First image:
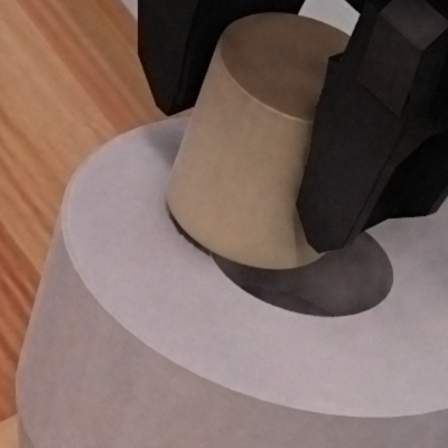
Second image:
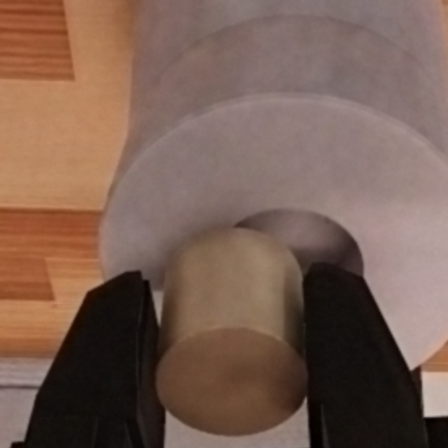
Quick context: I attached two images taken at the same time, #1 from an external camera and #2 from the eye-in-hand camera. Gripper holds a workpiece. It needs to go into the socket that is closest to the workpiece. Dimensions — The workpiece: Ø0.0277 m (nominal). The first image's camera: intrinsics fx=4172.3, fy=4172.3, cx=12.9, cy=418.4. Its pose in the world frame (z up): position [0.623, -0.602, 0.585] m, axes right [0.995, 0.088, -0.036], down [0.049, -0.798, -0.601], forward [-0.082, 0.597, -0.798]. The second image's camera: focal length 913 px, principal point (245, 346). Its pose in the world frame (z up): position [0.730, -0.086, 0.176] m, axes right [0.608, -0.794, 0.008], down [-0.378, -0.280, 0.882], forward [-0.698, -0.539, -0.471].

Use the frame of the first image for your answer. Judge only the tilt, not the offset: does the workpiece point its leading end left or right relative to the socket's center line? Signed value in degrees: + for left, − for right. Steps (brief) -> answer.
Leading end at (249, 212)
20 mm back along its center line: (286, 115)
If it were straight, that would be at (281, 110)
The difference has a component of 6.8 px right
At about 6.47 px/mm, that's 6.8 / 6.47 = 1.1 mm
Its rear end leans asin(1.1 / 20) = 3° that way, so its leading end points left
Answer: 3
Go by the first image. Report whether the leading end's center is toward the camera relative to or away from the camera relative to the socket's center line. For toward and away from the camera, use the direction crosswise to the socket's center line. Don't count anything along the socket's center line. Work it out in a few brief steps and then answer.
The first image: leading end at (249, 212), socket at (300, 256)
The second image: leading end at (233, 282), socket at (288, 270)
Let g be the gap along the axis, d the offset away from the first image's camera, and s the offset to the right in the first image
s ≈ -9.7 mm
In the first image it looks 4.2 mm out along the axis: 0.83 g + 0.56 d + 0.01 s = 4.2
In the second image it looks 3.0 mm out along the axis: 0.61 g - 0.58 d - 0.55 s = 3.0
Solving: g = 1.4 mm, d = 5.5 mm
Answer: away
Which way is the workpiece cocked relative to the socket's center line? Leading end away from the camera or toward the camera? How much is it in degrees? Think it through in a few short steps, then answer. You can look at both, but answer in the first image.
If it were straight, the workpiece would be seen about 56° from end-on
It's seen about 54° from end-on
Its rear end leans 56 - 54 = 2° toward the camera, so its leading end points away from the camera
Answer: away, 2 degrees
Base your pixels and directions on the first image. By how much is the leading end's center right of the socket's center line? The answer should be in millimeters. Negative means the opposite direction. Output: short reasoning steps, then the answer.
Leading end at (249, 212), socket at (300, 256)
Gap along the axis ≈ 1.4 mm
Pushed straight in, it lands at (247, 219)
Its miss has a component of 61.7 px left
Scale that way ≈ 6.36 px/mm
Offset = 61.7 / 6.36 = 9.7 mm
Answer: -9.7
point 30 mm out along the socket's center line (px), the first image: (350, 101)
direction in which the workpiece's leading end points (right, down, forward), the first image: [-0.25, 0.72, 0.64]
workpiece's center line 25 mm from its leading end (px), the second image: (232, 367)
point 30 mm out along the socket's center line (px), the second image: (282, 374)
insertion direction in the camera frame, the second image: [0.07, -0.67, 0.74]
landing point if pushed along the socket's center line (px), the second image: (234, 278)
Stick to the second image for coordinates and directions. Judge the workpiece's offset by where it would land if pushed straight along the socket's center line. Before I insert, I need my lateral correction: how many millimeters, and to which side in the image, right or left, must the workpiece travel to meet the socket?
10.7 mm, right
